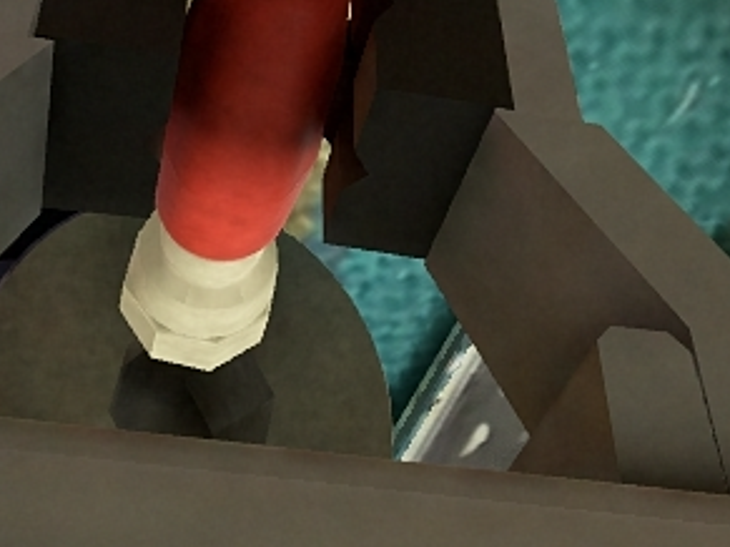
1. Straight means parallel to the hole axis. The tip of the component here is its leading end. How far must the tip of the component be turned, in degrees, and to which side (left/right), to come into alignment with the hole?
14 degrees, left

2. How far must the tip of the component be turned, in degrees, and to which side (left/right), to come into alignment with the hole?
14 degrees, left

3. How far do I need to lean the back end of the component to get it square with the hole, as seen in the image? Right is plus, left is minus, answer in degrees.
14°

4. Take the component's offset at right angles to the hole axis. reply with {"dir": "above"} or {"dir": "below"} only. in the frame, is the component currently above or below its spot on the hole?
{"dir": "above"}

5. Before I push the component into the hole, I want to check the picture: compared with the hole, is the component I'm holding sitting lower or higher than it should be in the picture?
higher

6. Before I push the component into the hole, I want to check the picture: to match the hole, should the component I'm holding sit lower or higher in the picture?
lower

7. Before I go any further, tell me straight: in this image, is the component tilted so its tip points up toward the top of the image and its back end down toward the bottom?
No

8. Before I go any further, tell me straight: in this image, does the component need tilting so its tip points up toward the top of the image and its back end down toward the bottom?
Yes

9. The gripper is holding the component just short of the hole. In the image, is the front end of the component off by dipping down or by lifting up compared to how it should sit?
down

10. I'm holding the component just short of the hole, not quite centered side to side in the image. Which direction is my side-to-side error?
Leftward.

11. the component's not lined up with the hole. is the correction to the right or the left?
to the right
